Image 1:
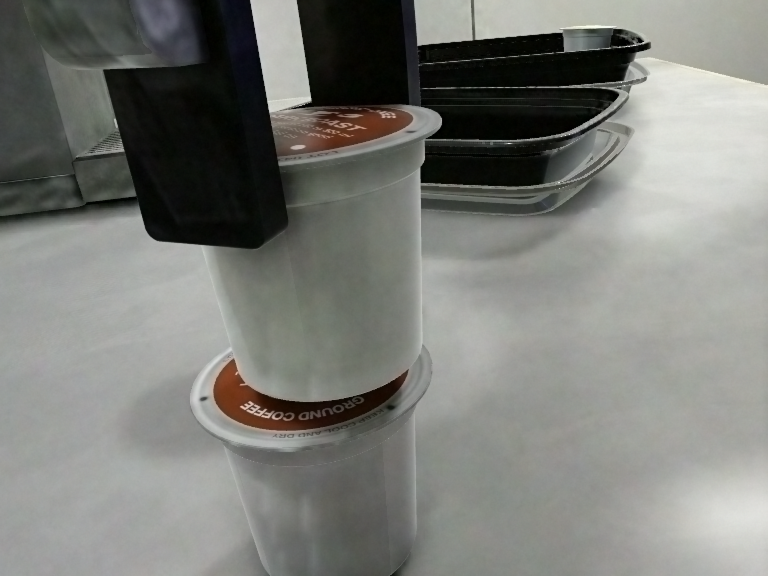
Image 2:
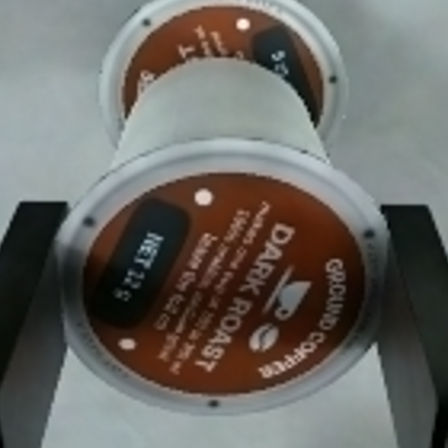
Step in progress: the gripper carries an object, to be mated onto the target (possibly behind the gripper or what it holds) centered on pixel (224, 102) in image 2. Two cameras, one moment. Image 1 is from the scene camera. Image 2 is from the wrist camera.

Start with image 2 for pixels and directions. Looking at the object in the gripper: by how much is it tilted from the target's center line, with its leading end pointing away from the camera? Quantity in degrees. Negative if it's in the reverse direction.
0
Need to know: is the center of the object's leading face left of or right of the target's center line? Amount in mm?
1.3 mm left
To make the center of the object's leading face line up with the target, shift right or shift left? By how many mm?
1.3 mm right
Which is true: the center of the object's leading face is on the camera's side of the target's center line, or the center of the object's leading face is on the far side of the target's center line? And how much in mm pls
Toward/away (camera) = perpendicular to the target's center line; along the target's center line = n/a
6.1 mm to the far side
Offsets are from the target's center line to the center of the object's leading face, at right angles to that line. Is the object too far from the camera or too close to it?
Too far from the camera, by 6.1 mm.
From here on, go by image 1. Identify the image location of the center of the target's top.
(311, 368)
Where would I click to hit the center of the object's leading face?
(330, 353)
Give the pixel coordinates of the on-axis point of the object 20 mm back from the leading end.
(317, 260)
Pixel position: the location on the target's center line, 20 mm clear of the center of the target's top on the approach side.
(296, 281)
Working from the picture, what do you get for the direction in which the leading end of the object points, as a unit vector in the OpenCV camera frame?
[0.10, 0.91, 0.40]
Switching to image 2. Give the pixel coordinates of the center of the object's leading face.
(218, 141)
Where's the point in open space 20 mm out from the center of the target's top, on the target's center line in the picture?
(226, 152)
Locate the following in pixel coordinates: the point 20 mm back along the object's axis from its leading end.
(221, 197)
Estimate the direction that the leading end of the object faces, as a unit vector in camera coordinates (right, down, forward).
[-0.05, -0.43, 0.90]
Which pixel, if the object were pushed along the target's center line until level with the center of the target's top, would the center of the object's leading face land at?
(218, 128)
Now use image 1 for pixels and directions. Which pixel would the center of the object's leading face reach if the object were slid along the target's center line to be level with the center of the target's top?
(334, 375)
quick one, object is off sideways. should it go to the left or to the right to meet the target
to the left
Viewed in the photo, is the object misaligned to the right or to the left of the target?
Right
